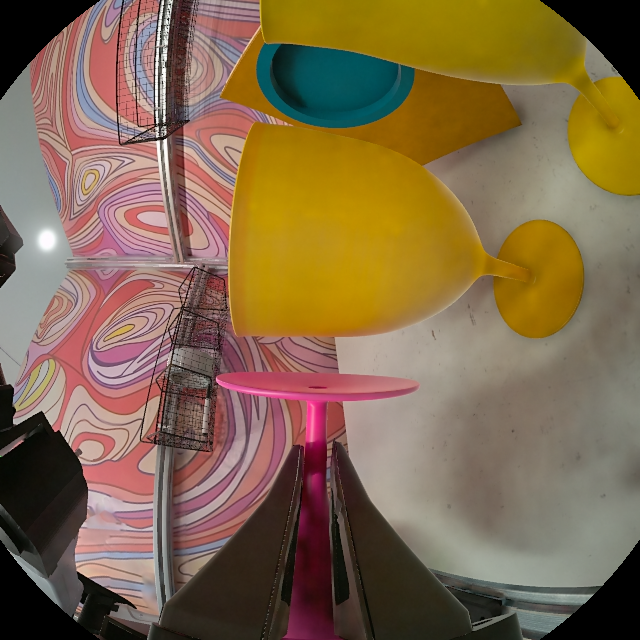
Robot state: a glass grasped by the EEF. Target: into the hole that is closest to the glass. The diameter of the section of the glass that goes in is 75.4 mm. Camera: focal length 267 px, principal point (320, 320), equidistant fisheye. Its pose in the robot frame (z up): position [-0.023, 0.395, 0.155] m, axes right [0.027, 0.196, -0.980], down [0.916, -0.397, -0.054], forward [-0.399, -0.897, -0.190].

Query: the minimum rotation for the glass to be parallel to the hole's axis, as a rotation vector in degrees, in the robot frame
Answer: [0, 0, -1]

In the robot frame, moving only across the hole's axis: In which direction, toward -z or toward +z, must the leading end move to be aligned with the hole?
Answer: -z

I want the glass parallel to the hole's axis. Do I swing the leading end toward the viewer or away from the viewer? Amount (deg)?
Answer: Toward, 1°

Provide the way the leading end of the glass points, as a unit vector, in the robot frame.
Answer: [-0.96, 0.28, 0.00]

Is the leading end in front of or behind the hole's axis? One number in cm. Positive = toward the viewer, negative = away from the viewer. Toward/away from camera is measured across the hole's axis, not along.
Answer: -0.68

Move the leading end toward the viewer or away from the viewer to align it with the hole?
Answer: Toward

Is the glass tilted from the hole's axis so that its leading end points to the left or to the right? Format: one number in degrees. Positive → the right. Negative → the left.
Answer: 0

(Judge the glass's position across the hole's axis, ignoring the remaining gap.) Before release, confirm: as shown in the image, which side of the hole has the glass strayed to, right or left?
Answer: Left

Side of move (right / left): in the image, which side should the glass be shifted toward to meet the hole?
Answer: Right
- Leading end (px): (318, 378)
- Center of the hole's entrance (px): (335, 76)
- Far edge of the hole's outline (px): (334, 120)
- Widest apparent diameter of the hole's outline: 131 px
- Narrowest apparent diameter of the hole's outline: 97 px
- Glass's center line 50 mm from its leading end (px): (314, 496)
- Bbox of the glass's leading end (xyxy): [215, 371, 420, 393]
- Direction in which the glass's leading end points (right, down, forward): [0.03, -0.99, 0.13]
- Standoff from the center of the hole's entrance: 16.51 cm
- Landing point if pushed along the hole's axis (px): (327, 85)
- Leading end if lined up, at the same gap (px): (330, 381)
